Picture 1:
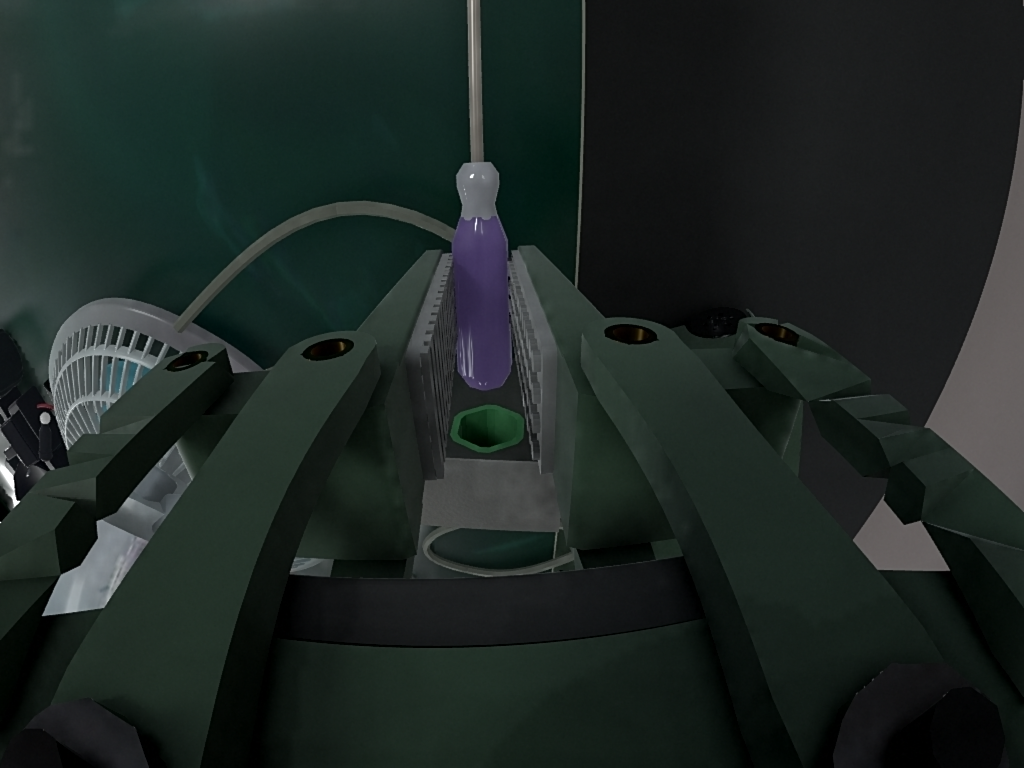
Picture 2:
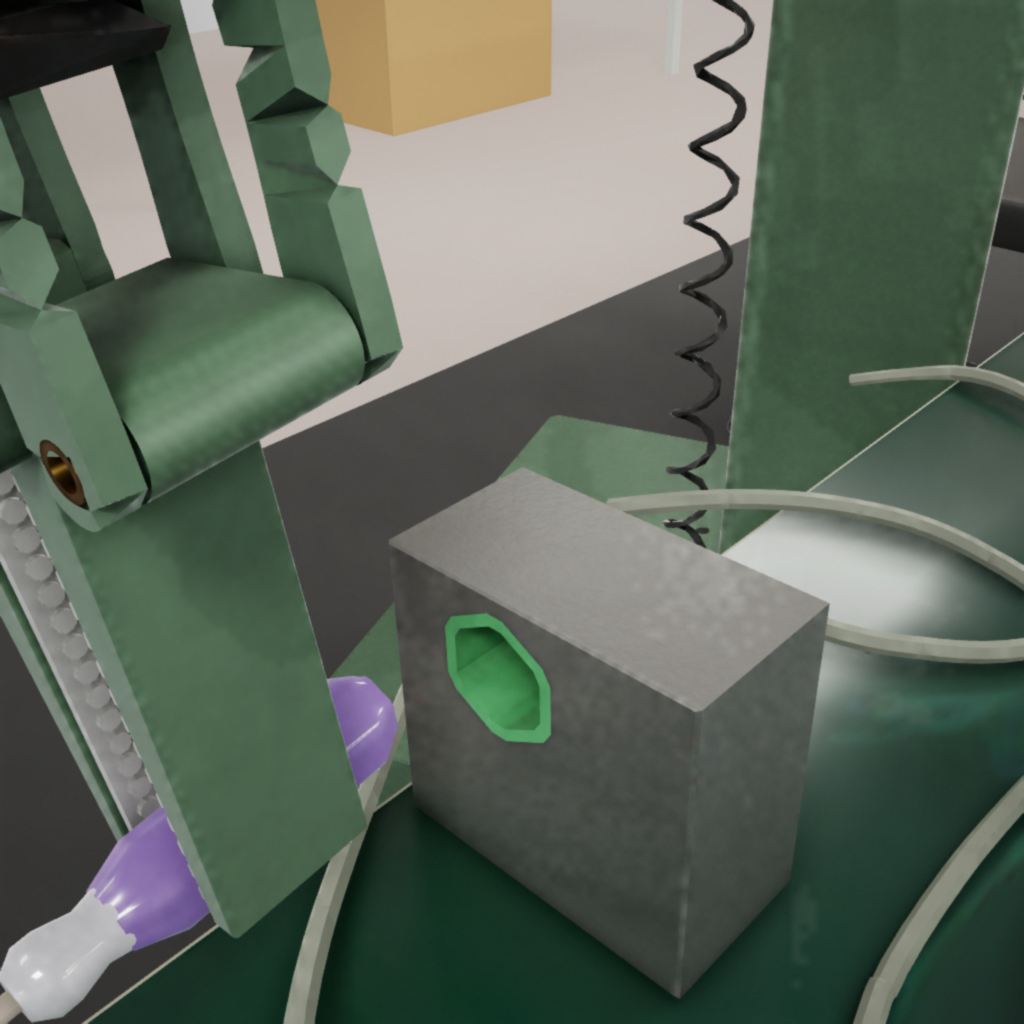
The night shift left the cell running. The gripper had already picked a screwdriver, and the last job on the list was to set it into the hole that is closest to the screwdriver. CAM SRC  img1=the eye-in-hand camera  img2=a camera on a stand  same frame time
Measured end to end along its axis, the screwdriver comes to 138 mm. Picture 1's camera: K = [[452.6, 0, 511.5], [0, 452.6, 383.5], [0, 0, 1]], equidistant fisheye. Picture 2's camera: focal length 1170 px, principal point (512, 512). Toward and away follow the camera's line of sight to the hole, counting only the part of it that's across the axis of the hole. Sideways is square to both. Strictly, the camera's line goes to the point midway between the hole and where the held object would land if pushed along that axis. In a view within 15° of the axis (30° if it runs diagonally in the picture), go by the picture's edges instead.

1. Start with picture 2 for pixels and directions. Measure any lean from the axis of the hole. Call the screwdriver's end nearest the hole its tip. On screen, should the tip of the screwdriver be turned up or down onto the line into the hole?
down
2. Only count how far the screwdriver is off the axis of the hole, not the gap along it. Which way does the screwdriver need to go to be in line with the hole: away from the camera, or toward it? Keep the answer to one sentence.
It needs to go away from the camera.
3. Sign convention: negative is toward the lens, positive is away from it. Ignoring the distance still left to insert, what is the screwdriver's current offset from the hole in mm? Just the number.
-6.9
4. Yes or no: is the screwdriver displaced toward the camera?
Yes
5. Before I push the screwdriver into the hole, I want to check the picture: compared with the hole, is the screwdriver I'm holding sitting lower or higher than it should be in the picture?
higher
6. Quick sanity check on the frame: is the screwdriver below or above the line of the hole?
Above
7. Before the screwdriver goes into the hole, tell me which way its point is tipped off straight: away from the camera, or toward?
Toward
